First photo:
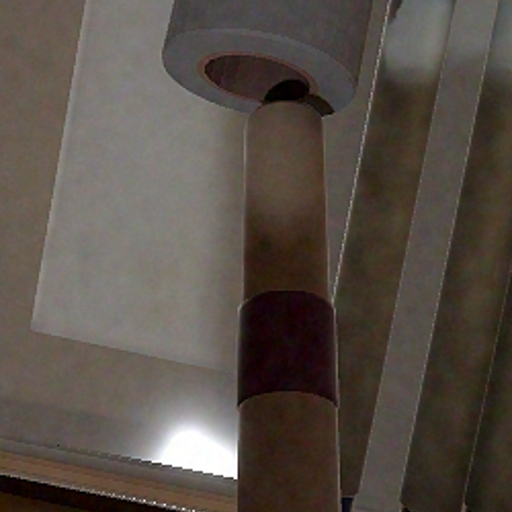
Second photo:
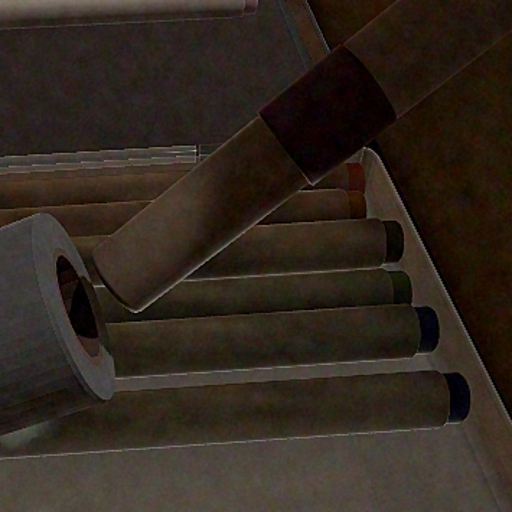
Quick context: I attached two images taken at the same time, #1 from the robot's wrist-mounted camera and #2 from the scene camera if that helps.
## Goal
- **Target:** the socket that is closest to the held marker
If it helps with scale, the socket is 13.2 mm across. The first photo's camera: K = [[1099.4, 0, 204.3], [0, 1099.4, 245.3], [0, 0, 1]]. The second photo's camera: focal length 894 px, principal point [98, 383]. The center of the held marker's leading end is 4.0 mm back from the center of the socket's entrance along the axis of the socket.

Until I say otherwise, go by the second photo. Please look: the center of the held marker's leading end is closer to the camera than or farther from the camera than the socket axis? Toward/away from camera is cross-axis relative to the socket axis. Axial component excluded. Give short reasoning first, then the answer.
The second photo: leading end at [112, 284], socket at [78, 306]
The first photo: leading end at [284, 120], socket at [257, 79]
Let g be the gap along the axis, d the offset away from the second photo's camera, and s the offset downward in the second photo
s ≈ -1.2 mm
In the second photo it looks 4.9 mm out along the axis: 0.97 g + 0.23 d = 4.9
In the first photo it looks 4.3 mm across the axis (right is positive): 0.81 d - 0.59 s = 4.3
Solving: g = 4.0 mm, d = 4.4 mm
Answer: farther
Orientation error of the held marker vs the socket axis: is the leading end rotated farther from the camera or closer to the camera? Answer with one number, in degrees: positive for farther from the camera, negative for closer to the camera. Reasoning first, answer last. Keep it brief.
If it were straight, the held marker would be seen about 79° from end-on
It's seen about 78° from end-on
Its back end leans 79 - 78 = 1° closer to the camera, so its leading end points farther from the camera
Answer: 1
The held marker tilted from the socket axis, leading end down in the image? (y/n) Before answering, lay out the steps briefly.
Leading end at [112, 284]
30 mm back along its center line: [310, 128]
If it were straight, that would be at [347, 201]
The difference has a component of 81.2 px up in the image
At about 8.6 px/mm, that's 81.2 / 8.6 = 9.4 mm
Its back end leans asin(9.4 / 30) = 18° that way, so its leading end points down in the image
Answer: yes
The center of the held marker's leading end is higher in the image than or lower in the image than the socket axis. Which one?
higher
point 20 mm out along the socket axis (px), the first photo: [224, 232]
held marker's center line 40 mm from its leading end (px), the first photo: [287, 427]
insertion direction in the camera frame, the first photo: [0.20, -0.95, 0.24]
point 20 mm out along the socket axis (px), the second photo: [235, 252]
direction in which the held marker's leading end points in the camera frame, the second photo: [-0.77, 0.58, 0.28]
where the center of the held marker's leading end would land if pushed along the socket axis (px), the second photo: [83, 294]
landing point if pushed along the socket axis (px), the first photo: [290, 91]
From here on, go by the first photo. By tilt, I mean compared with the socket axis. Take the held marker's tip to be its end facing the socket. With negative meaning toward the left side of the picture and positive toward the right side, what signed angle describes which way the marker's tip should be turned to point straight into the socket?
+10°
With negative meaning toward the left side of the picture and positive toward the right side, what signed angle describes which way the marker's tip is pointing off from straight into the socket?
-10°
